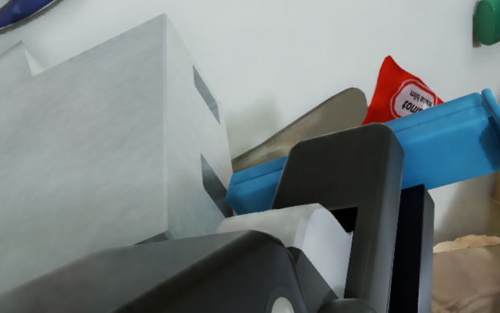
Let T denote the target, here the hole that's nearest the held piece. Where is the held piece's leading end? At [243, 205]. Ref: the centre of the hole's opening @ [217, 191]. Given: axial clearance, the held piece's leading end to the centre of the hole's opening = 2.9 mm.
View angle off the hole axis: 75 degrees
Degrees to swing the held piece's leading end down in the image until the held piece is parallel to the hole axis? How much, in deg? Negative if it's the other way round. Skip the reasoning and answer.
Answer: 5
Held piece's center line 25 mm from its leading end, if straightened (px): [346, 161]
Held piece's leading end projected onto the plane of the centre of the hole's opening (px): [231, 210]
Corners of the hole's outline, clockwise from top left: [200, 151], [230, 195], [235, 231], [203, 187]
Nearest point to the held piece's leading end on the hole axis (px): [229, 186]
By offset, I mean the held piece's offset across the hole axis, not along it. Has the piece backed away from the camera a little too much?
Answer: Yes
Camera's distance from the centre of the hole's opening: 11.7 cm
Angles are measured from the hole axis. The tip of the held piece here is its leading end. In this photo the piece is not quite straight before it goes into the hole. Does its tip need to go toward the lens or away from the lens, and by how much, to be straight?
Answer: Toward the lens, 18°
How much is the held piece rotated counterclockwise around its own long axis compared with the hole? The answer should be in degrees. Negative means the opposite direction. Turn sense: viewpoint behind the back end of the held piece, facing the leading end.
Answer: -6
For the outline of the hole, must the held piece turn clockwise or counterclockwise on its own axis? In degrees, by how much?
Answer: 6 degrees counterclockwise
